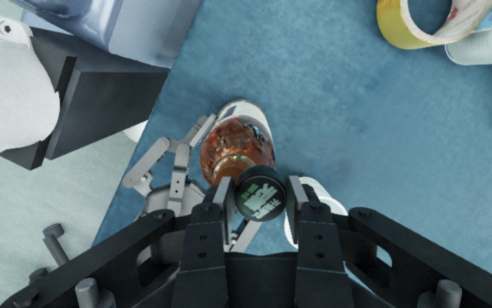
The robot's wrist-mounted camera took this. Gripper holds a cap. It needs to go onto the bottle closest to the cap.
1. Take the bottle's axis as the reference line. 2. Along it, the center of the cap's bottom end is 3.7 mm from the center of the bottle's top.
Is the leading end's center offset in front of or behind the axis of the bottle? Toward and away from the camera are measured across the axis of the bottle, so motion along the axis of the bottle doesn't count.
in front
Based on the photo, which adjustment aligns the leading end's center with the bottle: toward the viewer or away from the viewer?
away
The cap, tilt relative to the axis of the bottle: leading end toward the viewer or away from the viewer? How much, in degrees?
0°
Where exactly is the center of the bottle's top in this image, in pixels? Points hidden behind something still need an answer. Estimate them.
(233, 185)
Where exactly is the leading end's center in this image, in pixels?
(259, 187)
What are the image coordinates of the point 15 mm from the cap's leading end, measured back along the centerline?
(259, 198)
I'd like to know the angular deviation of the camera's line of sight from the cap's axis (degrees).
24°
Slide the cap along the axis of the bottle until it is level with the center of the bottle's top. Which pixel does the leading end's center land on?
(259, 185)
